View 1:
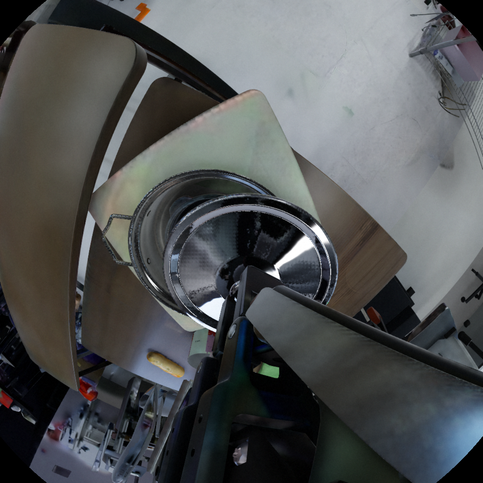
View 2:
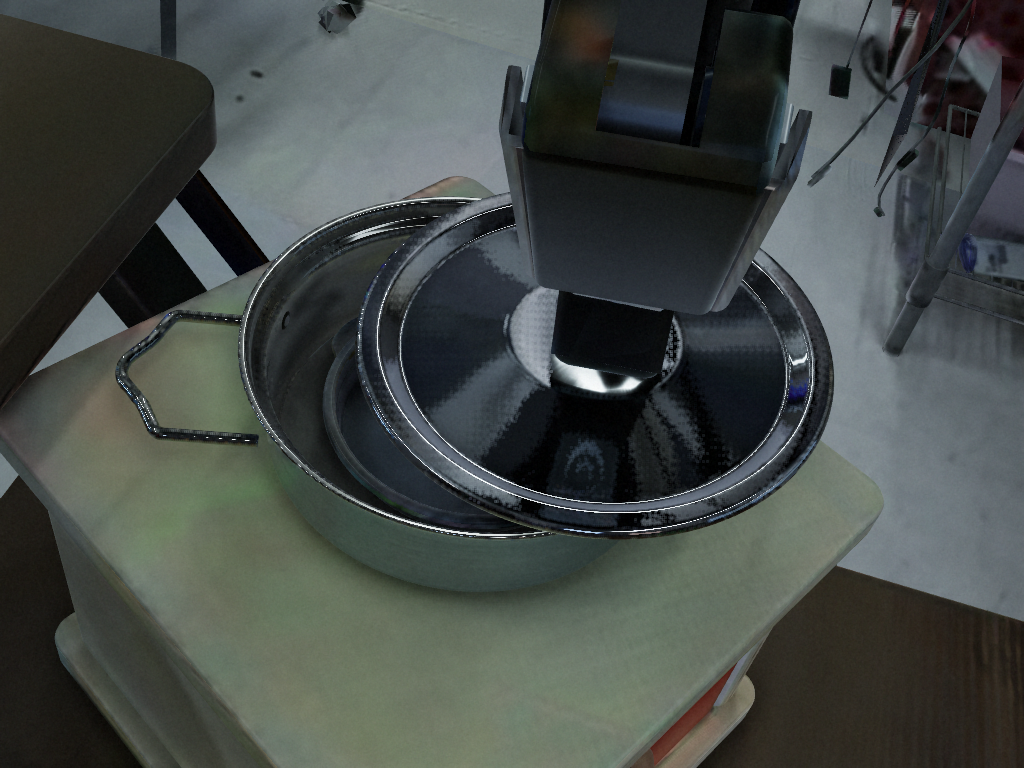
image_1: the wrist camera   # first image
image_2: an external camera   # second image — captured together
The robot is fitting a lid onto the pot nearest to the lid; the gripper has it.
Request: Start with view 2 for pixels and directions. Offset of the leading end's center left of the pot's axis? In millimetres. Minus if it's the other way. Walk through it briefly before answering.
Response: Leading end at (593, 346), pot at (480, 343)
Gap along the axis ≈ 5.1 mm
Pushed straight on, it lands at (589, 363)
Its miss has a component of 110.3 px right
Scale that way ≈ 4.72 px/mm
Offset = 110.3 / 4.72 = 23.4 mm
So: -23.4
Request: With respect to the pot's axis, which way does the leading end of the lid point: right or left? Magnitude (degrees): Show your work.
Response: Leading end at (593, 346)
10 mm back along its center line: (599, 312)
If it were straight, that would be at (603, 311)
The difference has a component of 3.8 px left
At about 4.95 px/mm, that's 3.8 / 4.95 = 0.8 mm
Its tail end leans asin(0.8 / 10) = 5° that way, so its leading end points right
So: right, 5°
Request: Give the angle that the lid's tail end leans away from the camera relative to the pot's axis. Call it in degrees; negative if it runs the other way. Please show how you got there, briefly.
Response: Leading end at (593, 346)
10 mm back along its center line: (599, 312)
If it were straight, that would be at (603, 311)
The difference has a component of 1.2 px closer to the camera
At about 3.3 px/mm, that's 1.2 / 3.3 = 0.4 mm
Its tail end leans asin(0.4 / 10) = 2° that way, so its leading end points farther from the camera
So: -2
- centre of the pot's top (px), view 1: (210, 261)
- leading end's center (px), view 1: (248, 281)
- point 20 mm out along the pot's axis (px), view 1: (204, 283)
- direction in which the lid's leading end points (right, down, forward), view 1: [0.09, -0.45, 0.89]
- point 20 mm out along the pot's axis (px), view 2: (492, 272)
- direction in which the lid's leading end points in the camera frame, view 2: [-0.06, 0.67, 0.74]
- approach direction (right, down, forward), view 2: [-0.14, 0.68, 0.72]
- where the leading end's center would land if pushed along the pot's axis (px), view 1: (248, 275)
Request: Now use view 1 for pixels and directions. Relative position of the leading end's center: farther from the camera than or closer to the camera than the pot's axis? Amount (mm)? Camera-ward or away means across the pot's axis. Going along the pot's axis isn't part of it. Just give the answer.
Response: farther, 7.3 mm
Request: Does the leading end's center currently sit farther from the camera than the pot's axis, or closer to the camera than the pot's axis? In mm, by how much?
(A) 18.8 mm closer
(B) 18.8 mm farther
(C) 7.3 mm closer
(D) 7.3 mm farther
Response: D
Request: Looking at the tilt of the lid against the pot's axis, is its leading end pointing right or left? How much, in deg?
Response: right, 5°
